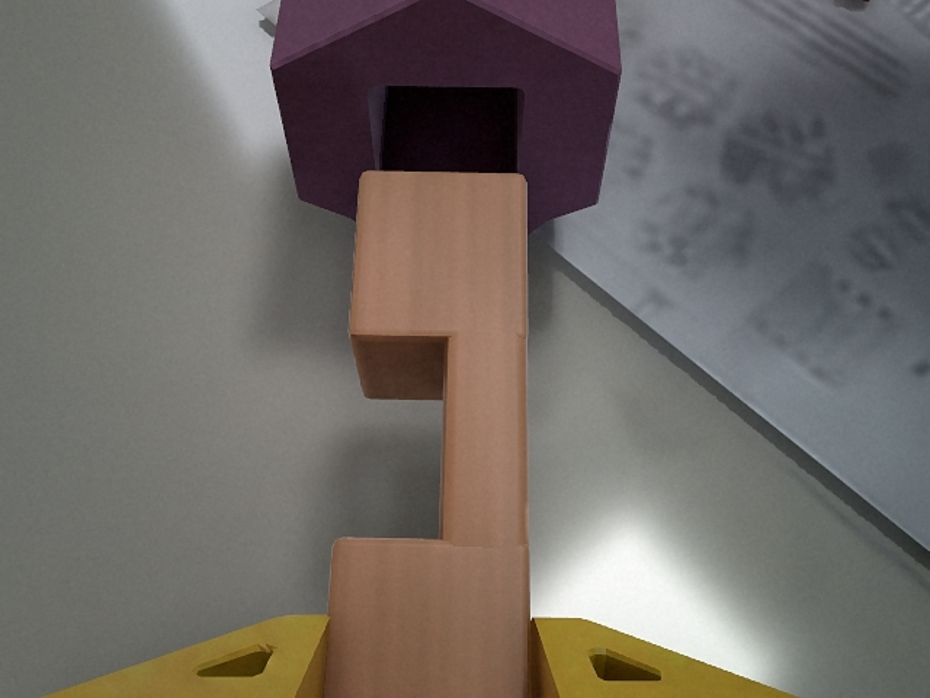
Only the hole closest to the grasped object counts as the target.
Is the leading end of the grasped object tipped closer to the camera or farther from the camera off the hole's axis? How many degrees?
closer, 7°
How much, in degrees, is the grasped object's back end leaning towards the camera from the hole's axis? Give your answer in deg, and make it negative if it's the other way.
-7
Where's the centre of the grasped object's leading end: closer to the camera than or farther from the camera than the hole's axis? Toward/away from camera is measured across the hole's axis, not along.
closer
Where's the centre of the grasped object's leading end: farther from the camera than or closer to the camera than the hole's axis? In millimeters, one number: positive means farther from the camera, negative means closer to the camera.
-6.8
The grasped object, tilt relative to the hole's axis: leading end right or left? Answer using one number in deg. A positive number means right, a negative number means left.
0
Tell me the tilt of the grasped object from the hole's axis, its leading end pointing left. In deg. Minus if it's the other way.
0
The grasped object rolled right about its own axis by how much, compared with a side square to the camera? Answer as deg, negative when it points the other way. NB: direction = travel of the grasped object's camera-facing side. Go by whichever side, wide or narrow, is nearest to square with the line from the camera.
-2
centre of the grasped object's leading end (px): (444, 213)
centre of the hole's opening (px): (446, 142)
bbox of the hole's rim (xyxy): [366, 85, 525, 193]
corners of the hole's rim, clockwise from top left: (366, 85), (525, 87), (517, 193), (377, 190)
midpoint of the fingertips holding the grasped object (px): (428, 657)
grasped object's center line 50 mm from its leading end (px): (430, 646)
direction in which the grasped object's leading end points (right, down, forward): [0.02, -0.91, 0.41]
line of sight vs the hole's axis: 47°
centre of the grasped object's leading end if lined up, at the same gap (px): (442, 248)
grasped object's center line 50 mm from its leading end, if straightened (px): (428, 632)
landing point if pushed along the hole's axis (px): (448, 105)
